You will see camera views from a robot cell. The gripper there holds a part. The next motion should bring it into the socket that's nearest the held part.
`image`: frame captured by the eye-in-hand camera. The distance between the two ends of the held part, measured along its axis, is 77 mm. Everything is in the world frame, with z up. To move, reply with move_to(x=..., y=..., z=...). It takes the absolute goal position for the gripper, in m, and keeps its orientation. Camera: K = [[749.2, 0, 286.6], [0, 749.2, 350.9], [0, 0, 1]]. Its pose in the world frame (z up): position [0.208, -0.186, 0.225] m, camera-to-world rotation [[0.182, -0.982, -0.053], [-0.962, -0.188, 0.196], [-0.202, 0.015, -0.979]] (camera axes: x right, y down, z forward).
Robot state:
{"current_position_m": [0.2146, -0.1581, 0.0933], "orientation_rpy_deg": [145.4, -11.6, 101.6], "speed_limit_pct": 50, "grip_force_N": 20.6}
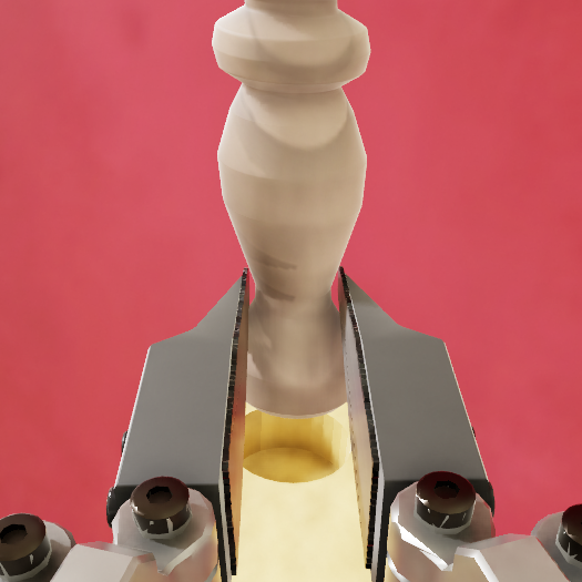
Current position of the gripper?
[0.2146, -0.1581, 0.0933]
